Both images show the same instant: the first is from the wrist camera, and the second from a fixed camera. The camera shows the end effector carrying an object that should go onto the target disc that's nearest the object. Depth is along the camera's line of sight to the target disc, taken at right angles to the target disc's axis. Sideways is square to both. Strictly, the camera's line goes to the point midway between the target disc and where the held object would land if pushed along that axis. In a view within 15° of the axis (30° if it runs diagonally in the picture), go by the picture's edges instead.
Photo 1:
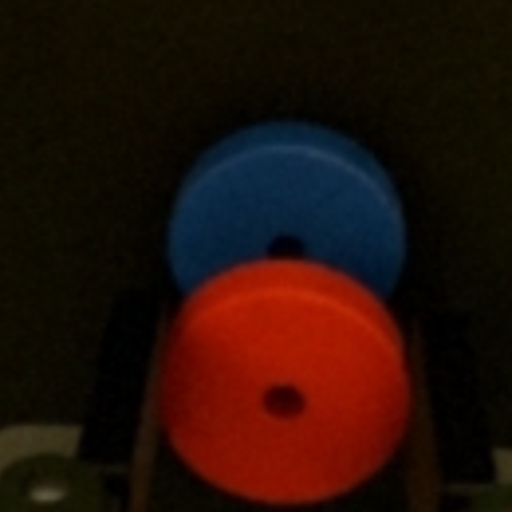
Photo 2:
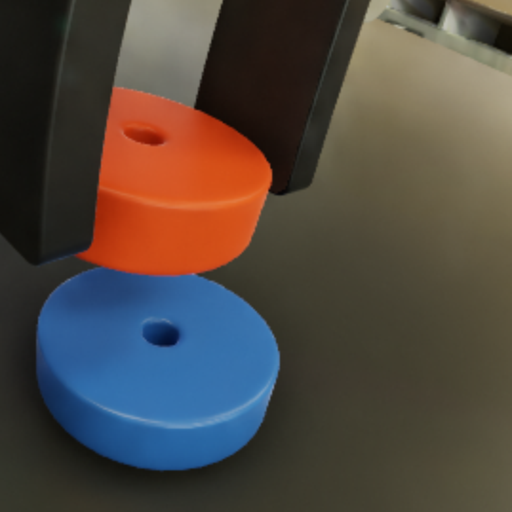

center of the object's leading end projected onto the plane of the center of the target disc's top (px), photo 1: (285, 309)
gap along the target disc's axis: 15.4 mm
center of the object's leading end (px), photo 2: (128, 201)
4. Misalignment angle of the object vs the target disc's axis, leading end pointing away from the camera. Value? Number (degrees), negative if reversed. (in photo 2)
+1
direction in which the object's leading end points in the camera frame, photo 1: [0.03, -0.44, 0.90]
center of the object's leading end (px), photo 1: (284, 366)
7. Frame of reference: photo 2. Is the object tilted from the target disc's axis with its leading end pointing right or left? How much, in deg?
left, 1 degree
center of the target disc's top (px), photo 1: (286, 253)
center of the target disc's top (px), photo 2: (160, 330)
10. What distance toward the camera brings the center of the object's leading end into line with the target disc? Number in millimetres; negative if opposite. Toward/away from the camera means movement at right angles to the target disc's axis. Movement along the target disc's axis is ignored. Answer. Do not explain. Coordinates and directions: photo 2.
+6.3
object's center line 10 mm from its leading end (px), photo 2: (143, 133)
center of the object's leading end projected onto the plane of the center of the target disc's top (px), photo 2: (114, 293)
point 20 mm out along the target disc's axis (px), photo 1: (285, 324)
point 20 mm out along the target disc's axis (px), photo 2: (185, 204)
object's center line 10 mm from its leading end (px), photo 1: (283, 405)
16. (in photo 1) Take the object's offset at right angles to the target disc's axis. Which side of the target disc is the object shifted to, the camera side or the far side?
The far side, 9.8 mm.
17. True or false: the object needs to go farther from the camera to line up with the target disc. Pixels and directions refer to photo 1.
False
